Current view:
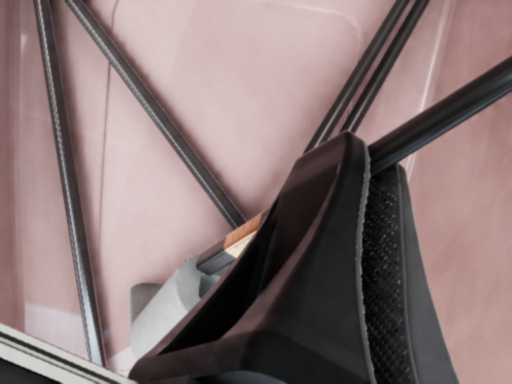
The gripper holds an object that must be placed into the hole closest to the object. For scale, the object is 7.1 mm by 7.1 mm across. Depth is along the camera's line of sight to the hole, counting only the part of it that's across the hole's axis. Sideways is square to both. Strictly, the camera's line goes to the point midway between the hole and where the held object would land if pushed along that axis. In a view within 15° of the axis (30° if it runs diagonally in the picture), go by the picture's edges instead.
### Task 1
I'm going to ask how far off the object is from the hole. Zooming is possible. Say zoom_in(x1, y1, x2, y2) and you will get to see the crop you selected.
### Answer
zoom_in(120, 180, 270, 330)
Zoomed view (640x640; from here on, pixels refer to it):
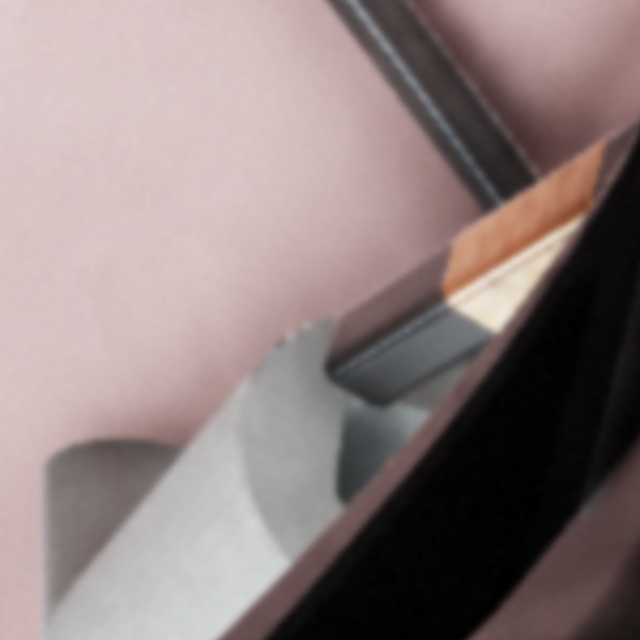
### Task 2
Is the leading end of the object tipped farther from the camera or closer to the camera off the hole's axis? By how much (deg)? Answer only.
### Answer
Farther, 1.7 degrees
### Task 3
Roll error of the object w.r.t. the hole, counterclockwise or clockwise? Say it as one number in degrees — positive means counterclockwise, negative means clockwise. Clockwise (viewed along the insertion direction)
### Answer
-6.3
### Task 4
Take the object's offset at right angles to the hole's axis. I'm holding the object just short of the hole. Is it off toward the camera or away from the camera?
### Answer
It's off away from the camera.
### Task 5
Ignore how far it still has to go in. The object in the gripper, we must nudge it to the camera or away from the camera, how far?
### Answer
To the camera, 4.3 mm.
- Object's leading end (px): (362, 361)
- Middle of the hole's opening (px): (404, 467)
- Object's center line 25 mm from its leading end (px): (537, 252)
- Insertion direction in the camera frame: [-0.48, 0.56, 0.68]
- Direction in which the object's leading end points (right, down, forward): [-0.59, 0.42, 0.69]
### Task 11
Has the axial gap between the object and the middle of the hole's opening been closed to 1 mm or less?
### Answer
Yes
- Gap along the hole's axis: 0.7 mm
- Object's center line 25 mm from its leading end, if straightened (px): (502, 205)
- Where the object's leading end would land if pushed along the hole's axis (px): (358, 365)
